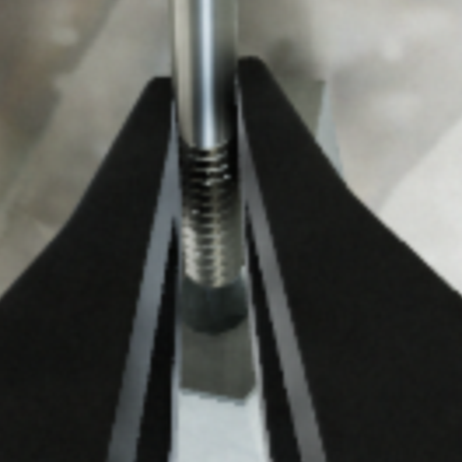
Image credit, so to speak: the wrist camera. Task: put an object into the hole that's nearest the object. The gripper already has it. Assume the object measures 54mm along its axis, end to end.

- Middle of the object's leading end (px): [214, 264]
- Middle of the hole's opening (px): [216, 295]
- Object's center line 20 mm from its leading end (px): [208, 148]
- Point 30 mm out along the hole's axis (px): [166, 115]
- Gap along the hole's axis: 3 mm
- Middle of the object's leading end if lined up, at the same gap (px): [211, 278]

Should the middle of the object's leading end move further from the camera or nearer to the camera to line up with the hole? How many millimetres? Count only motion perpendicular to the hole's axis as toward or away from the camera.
2 mm nearer

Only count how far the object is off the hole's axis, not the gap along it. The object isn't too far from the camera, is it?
Yes, it is.

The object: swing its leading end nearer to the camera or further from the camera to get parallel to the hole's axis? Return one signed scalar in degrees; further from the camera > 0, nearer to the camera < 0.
-4

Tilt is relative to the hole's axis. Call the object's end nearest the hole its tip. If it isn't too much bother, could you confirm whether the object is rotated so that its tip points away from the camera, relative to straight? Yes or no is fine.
Yes

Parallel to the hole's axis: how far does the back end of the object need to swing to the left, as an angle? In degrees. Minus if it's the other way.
9

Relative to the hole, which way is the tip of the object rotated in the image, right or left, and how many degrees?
Left, 9 degrees

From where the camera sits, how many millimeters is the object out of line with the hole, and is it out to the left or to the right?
1 mm, to the right
